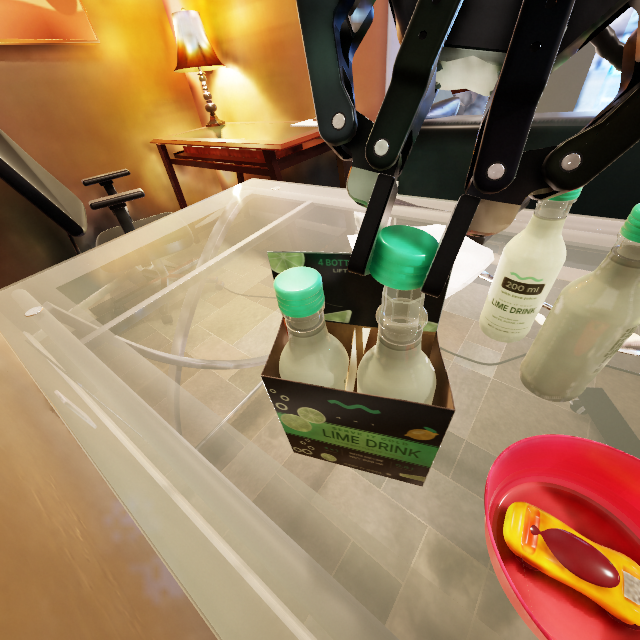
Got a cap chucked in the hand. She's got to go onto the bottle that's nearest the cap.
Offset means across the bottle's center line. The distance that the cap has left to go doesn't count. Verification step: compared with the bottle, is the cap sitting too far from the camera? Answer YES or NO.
NO
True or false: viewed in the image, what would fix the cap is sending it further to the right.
True
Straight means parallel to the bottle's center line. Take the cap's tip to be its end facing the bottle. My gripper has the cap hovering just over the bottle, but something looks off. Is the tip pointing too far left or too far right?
Too far left.
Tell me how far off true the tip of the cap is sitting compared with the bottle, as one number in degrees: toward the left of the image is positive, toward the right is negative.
12°
